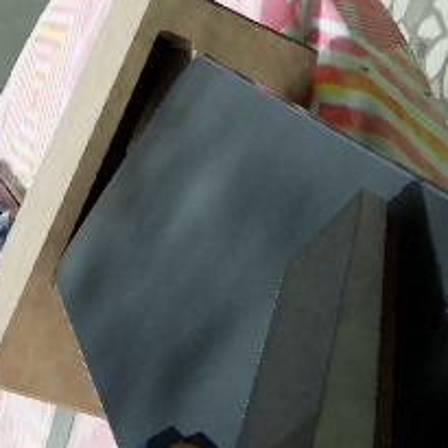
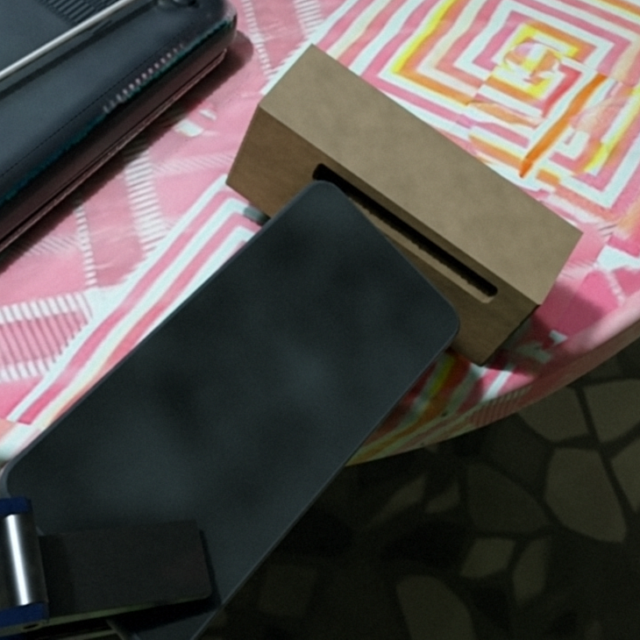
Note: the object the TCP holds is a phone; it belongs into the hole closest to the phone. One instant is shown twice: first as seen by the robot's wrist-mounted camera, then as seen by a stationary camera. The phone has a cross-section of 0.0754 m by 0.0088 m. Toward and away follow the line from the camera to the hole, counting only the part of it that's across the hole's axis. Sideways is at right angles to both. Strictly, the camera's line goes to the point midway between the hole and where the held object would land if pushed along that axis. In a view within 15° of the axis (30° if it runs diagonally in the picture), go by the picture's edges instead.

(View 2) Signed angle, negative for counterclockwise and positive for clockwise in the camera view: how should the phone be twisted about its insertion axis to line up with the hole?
-8°
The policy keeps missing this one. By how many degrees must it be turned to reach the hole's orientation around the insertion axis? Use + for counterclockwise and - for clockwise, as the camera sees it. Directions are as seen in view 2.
8°
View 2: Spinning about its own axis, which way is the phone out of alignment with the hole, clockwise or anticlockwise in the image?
It's out clockwise.
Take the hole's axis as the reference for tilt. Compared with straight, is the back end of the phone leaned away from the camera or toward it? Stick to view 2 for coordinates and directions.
Toward the camera
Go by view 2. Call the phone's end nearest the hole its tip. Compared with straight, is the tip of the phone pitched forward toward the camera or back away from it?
The tip is pitched back away from the camera.
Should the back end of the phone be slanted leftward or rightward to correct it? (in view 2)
It should be slanted rightward.
